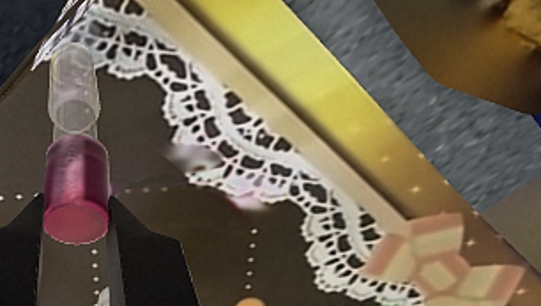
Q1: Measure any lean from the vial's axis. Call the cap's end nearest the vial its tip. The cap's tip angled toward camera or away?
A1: toward

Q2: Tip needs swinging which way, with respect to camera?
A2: Away from the camera.

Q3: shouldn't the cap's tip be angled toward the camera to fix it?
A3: no

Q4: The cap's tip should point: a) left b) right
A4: a
